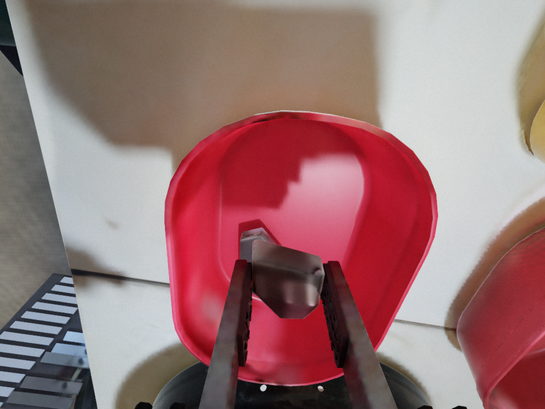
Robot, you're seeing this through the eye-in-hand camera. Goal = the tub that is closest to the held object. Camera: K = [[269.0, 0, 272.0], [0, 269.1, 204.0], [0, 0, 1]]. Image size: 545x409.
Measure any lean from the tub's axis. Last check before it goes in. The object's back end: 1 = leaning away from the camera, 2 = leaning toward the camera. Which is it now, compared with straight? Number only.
1

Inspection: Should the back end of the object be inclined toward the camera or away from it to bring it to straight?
The back end should be inclined 10° toward the camera.

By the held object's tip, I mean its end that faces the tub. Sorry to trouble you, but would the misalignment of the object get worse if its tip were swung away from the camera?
No

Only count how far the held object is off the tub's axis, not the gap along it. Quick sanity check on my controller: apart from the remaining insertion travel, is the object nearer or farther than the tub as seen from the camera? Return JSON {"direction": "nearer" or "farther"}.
{"direction": "nearer"}

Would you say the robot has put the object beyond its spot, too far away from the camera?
No

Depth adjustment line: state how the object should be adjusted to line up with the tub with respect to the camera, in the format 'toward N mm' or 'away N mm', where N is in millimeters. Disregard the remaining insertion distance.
away 22.9 mm
